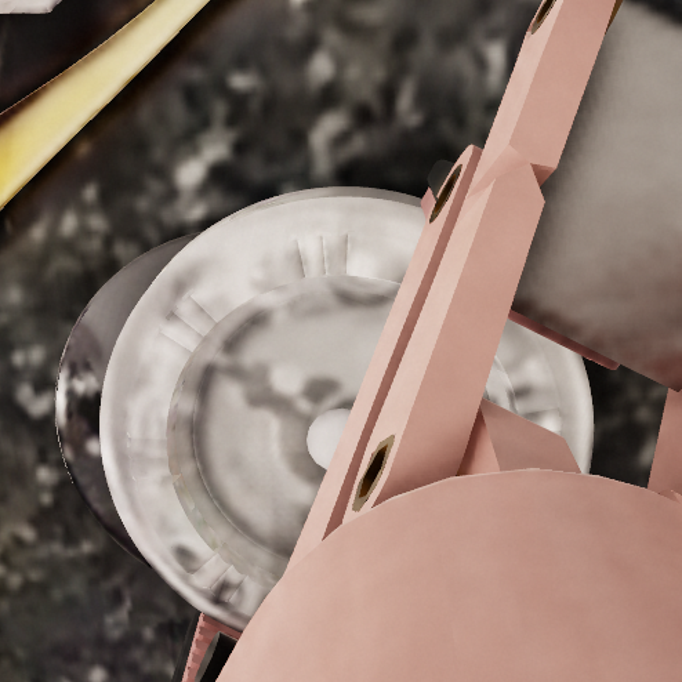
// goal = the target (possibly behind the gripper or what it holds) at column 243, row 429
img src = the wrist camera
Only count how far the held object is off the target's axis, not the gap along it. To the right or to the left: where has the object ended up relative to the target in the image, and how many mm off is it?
To the right, 15.7 mm
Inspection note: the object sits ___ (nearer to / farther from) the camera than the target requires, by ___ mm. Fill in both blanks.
Nearer to, 8.9 mm
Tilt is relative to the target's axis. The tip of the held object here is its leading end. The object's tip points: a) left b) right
a
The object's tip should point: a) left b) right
b
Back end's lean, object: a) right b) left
a
